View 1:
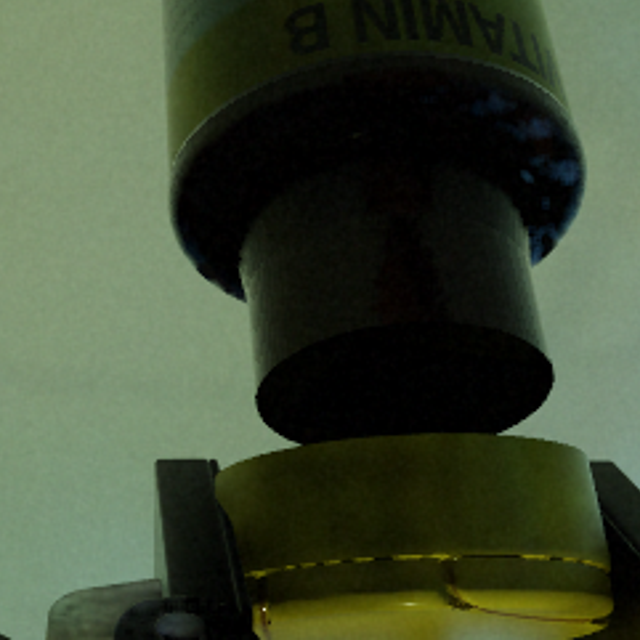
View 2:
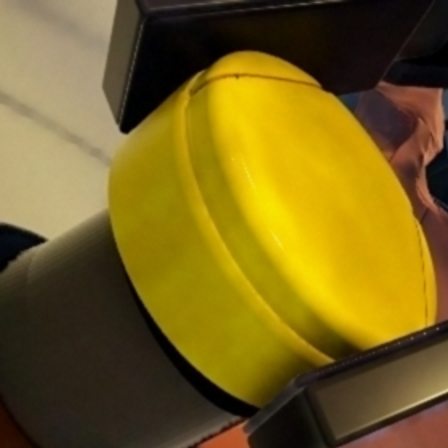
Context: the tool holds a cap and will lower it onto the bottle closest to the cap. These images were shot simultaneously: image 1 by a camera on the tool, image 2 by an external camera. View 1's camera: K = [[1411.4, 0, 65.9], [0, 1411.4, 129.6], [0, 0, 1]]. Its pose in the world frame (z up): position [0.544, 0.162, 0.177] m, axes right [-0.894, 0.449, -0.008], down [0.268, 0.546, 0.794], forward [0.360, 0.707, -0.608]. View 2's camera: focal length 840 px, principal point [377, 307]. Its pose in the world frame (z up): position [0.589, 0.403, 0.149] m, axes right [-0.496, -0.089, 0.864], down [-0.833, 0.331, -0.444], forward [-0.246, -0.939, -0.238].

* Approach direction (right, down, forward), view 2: [-0.86, 0.44, 0.24]
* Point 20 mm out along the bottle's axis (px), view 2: [337, 227]
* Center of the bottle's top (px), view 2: [203, 301]
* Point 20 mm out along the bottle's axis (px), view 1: [429, 573]
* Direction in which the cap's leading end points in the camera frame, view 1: [-0.01, -0.91, 0.42]
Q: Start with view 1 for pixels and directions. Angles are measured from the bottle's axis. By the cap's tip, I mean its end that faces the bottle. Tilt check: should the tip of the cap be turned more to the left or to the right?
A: left
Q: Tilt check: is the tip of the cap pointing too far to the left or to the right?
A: right
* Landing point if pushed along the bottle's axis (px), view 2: [188, 290]
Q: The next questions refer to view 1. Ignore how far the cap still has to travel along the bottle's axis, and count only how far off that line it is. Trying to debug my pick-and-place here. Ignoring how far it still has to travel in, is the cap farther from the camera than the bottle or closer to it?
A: Farther
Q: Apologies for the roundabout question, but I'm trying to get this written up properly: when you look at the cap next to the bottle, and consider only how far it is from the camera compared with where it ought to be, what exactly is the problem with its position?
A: It's too far from the camera
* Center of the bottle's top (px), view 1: [402, 394]
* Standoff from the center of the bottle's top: 8.0 mm
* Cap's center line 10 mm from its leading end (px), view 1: [407, 570]
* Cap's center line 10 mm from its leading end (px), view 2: [303, 222]
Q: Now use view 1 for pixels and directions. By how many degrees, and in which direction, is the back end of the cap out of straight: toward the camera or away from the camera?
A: 13°, away from the camera
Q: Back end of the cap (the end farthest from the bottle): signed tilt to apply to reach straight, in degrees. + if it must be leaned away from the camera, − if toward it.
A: -13°
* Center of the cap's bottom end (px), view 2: [242, 261]
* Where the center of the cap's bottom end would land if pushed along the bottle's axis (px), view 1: [387, 406]
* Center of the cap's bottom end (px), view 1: [397, 474]
